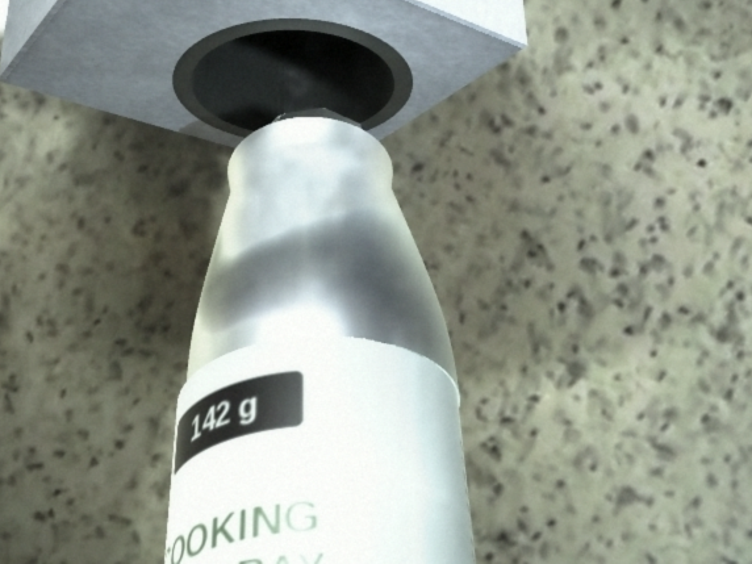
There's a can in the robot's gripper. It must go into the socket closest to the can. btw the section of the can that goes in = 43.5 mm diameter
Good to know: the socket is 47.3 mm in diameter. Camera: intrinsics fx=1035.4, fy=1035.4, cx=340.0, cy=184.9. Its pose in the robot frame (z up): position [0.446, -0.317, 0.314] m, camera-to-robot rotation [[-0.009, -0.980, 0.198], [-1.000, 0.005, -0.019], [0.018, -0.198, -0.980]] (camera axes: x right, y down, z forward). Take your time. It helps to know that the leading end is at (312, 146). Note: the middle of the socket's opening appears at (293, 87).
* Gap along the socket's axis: 11 mm
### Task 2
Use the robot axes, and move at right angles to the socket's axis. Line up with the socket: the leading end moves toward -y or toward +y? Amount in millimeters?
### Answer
4 mm +y
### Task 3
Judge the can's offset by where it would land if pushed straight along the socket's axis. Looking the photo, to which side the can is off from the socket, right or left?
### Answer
Right
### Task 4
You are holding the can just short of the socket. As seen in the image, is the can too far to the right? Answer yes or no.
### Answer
Yes
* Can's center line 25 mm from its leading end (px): (313, 232)
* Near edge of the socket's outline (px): (292, 29)
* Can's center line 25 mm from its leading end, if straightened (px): (312, 246)
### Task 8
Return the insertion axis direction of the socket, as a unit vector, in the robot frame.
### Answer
[0.97, 0.00, -0.23]
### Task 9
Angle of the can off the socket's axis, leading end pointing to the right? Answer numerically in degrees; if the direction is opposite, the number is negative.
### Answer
0
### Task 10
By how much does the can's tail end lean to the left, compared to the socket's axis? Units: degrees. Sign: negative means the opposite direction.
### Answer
0
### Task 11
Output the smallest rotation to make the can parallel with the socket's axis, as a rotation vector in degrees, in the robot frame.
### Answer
[0, -15, -1]
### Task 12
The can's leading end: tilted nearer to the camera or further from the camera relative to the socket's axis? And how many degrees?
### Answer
15° further
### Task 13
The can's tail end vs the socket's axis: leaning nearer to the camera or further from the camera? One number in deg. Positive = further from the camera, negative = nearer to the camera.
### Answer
-15
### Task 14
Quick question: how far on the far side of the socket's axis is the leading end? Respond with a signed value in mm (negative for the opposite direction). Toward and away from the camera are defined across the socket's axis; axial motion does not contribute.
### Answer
7
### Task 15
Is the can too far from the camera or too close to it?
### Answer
Too far from the camera, by 7 mm.
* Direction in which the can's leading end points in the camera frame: [-0.03, -0.77, 0.64]
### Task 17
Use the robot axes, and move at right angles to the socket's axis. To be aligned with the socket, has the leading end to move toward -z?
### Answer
No
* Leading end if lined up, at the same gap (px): (292, 131)
